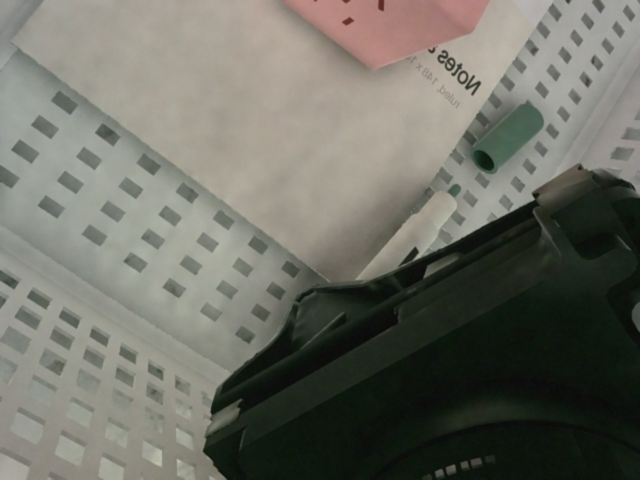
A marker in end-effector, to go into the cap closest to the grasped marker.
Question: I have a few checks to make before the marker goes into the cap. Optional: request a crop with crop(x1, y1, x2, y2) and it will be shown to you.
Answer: crop(400, 120, 530, 250)
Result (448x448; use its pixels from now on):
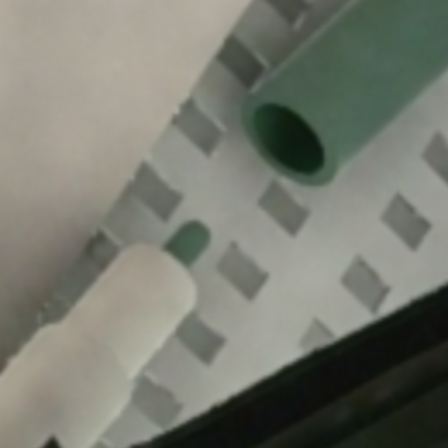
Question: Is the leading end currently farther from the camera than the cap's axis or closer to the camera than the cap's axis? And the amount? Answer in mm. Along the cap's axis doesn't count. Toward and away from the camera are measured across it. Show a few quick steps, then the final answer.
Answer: Leading end at (201, 227), cap at (288, 139)
Gap along the axis ≈ 16.7 mm
Pushed straight in, it lands at (297, 138)
Its miss has a component of 6.8 px closer to the camera
Scale that way ≈ 4.81 px/mm
Offset = 6.8 / 4.81 = 1.4 mm
Answer: 1.4 mm closer
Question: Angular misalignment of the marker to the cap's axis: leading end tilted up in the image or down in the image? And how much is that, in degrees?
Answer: 5 deg up
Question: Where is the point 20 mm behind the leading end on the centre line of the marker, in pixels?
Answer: (100, 346)
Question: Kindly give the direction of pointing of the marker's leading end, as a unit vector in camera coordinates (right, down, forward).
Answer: [0.64, -0.68, 0.37]
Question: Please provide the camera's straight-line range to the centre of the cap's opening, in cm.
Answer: 24.3 cm
